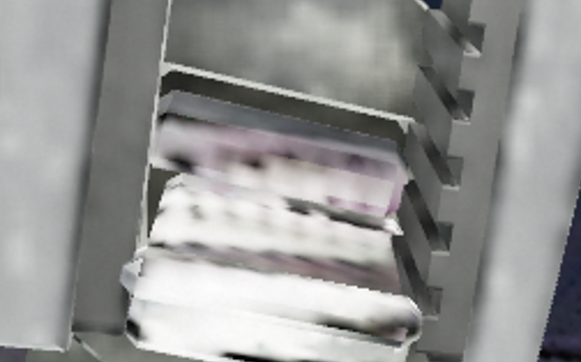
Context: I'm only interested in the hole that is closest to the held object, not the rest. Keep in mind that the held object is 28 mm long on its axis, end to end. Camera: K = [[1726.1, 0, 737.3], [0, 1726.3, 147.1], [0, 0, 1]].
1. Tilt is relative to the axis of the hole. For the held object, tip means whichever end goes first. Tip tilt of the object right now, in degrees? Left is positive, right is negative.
-3°
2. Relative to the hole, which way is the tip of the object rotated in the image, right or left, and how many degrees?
Right, 3 degrees
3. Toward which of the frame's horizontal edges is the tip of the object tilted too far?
Toward the top edge
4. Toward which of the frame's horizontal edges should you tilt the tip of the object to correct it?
Toward the bottom edge
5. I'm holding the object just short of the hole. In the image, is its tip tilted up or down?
Up
